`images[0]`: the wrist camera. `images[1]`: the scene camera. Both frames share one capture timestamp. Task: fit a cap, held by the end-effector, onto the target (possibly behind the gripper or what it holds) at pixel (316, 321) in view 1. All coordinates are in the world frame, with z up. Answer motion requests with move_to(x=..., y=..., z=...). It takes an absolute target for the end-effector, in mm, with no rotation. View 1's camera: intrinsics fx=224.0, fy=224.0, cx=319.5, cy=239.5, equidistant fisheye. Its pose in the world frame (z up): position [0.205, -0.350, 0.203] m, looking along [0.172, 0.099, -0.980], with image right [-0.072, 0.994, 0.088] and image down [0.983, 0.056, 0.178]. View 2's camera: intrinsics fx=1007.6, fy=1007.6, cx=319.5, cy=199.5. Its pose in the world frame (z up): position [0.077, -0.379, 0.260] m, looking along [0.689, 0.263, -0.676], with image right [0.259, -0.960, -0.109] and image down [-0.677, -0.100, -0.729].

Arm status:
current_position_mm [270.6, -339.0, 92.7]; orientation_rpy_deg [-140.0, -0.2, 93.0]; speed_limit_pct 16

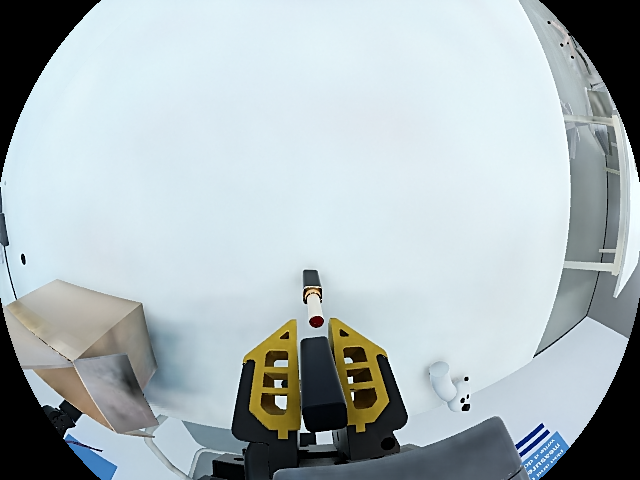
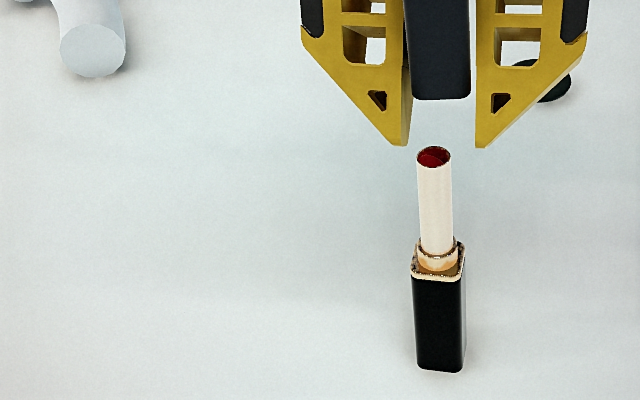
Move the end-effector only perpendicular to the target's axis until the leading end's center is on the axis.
move_to(x=267.2, y=-336.8, z=92.7)
